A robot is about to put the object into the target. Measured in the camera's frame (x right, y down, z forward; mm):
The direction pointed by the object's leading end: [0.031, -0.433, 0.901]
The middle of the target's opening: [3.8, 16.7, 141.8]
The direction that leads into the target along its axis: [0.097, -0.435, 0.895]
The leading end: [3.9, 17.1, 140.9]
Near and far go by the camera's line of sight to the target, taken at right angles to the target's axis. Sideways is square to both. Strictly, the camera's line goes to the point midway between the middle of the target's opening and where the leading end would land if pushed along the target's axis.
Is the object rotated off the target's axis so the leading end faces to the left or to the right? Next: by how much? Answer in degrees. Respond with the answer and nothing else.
left, 4°
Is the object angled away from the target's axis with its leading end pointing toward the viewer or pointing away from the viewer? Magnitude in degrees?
away, 1°
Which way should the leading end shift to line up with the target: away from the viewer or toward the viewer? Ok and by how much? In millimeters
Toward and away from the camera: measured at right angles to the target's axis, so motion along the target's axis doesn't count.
0 mm
